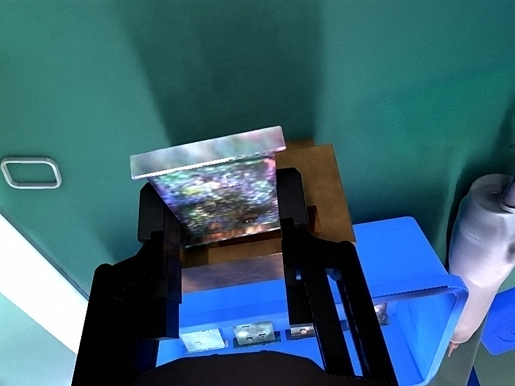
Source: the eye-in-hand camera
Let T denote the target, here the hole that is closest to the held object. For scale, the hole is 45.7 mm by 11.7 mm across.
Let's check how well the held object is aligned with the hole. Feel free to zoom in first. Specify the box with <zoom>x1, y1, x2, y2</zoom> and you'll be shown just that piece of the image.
<zoom>90, 20, 400, 330</zoom>
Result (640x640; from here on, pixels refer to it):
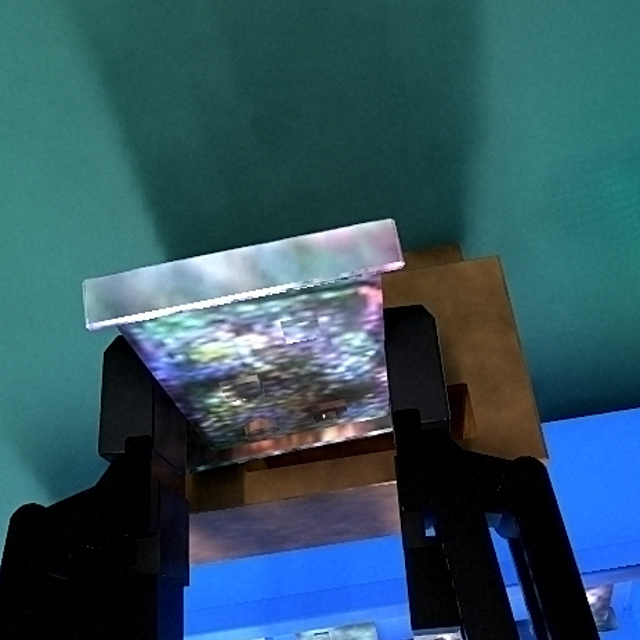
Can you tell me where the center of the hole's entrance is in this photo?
(357, 427)
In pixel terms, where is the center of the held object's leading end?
(299, 423)
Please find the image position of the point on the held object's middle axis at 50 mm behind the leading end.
(258, 315)
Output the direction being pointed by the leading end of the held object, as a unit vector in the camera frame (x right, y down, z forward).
[0.07, 0.37, 0.93]
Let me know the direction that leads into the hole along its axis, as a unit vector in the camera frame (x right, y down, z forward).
[0.09, 0.43, 0.90]
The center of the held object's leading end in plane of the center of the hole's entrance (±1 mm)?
No
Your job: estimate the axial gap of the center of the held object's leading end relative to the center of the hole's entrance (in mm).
5.1 mm
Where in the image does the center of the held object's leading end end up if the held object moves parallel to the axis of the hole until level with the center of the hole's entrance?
(303, 433)
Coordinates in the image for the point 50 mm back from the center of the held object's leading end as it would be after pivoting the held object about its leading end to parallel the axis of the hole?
(249, 293)
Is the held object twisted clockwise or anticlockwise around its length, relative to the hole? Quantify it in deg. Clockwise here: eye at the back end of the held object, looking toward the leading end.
Anticlockwise, 3°
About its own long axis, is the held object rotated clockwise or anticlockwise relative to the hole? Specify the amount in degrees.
Anticlockwise, 3°
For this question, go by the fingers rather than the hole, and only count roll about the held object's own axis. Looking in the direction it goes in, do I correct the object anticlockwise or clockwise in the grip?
clockwise
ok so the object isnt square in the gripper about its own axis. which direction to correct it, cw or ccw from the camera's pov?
cw
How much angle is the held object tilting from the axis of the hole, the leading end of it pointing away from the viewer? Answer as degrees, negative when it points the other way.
4
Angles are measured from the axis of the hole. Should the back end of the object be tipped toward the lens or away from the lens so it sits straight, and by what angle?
Away from the lens, 4°
